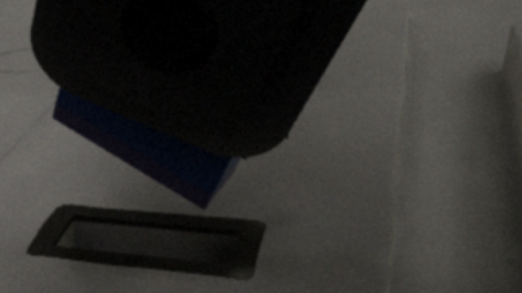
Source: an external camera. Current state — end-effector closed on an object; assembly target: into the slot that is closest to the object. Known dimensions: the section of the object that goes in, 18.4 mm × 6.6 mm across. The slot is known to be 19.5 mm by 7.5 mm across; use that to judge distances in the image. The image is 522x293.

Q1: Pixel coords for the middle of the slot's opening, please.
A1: (145, 238)

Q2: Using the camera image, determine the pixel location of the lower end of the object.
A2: (142, 145)

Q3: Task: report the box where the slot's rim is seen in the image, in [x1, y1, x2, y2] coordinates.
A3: [56, 216, 237, 262]

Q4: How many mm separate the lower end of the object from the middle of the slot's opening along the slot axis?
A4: 10.9 mm

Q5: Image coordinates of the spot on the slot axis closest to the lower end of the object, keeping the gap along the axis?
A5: (143, 145)

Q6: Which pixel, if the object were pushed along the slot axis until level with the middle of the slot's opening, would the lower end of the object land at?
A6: (144, 238)

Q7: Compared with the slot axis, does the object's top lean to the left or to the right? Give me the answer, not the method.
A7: right

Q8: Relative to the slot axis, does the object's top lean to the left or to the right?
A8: right

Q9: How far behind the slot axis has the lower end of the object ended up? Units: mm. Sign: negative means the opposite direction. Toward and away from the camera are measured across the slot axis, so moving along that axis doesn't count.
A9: 0.0

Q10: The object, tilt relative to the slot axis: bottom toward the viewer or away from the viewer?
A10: away

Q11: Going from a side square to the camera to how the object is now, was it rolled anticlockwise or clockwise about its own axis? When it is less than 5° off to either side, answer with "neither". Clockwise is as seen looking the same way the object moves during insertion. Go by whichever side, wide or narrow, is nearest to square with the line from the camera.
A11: clockwise

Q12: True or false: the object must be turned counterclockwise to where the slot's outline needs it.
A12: True

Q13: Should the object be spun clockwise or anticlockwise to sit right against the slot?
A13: anticlockwise

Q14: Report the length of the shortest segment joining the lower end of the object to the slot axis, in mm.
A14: 0.1 mm
